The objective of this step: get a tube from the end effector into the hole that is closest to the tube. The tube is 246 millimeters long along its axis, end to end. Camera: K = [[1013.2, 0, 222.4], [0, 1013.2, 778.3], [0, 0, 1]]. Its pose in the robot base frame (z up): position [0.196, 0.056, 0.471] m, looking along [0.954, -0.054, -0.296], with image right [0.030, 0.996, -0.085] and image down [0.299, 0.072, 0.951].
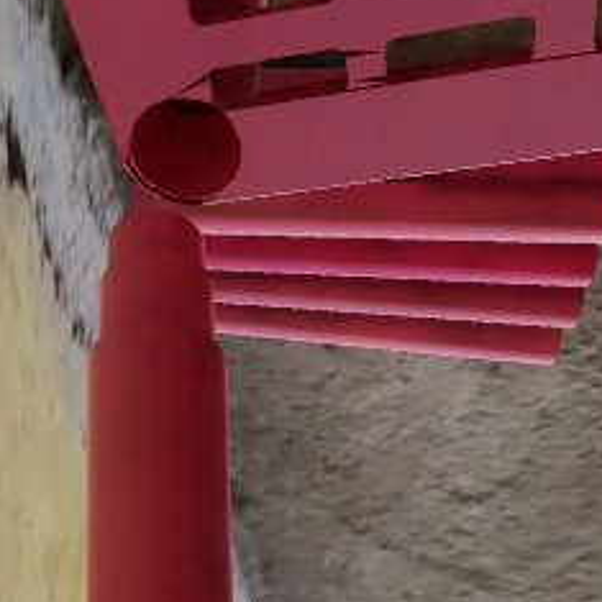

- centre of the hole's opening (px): [186, 149]
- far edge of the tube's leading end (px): [151, 281]
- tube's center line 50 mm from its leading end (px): [159, 497]
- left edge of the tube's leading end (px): [106, 243]
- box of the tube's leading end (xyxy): [106, 209, 205, 281]
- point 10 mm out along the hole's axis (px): [180, 191]
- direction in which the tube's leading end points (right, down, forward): [-0.02, -0.98, 0.22]
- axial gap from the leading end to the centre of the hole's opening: 23 mm
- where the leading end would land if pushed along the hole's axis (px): [168, 149]
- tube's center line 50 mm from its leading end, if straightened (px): [125, 483]

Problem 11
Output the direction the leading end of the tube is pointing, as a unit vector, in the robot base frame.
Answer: [-0.09, -0.11, -0.99]

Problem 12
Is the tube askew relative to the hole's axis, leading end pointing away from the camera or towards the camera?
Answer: towards

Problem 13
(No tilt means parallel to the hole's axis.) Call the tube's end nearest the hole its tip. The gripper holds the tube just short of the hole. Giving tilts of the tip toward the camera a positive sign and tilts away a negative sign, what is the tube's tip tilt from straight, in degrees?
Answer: +4°

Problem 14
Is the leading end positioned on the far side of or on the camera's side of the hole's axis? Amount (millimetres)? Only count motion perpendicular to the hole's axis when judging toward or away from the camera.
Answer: far side, 1 mm

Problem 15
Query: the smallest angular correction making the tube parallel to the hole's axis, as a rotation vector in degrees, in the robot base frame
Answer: [6, -5, 0]

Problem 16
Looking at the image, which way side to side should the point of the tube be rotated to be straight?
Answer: Right
